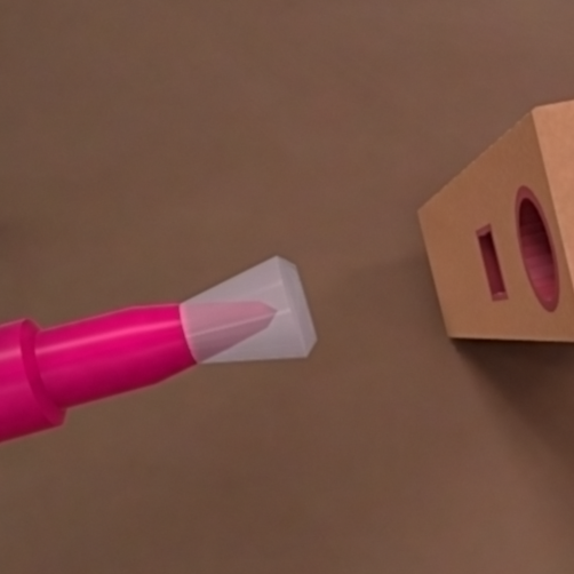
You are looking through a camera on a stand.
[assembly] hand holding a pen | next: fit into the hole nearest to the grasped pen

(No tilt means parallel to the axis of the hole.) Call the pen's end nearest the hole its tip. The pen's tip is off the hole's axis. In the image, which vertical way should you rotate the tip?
Down

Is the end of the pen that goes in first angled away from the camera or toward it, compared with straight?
toward

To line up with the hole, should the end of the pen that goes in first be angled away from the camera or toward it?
away

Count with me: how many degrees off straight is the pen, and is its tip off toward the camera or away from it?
3 degrees, toward the camera.

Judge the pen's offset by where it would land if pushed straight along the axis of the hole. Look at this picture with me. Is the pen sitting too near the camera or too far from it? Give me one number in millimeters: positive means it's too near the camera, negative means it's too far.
-2.9 mm

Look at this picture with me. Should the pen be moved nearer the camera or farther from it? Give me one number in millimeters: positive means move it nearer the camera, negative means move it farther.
+2.9 mm

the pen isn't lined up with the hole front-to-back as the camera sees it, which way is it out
back, away from the camera
